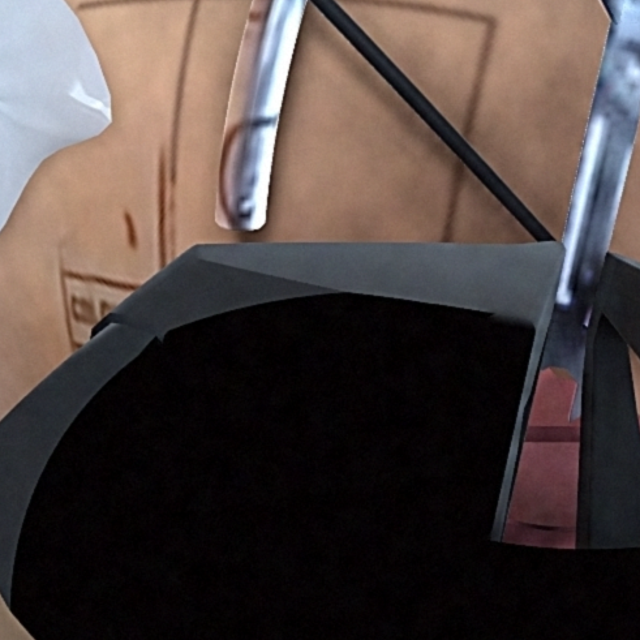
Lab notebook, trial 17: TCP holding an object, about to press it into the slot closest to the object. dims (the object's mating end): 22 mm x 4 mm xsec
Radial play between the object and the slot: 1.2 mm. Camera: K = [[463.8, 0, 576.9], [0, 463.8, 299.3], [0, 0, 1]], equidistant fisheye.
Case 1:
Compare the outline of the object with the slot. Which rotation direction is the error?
Clockwise

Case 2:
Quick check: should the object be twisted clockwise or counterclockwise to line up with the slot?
counterclockwise

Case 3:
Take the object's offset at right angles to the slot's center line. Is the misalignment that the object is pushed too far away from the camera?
Yes

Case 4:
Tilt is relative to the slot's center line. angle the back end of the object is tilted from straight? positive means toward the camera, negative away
+6°
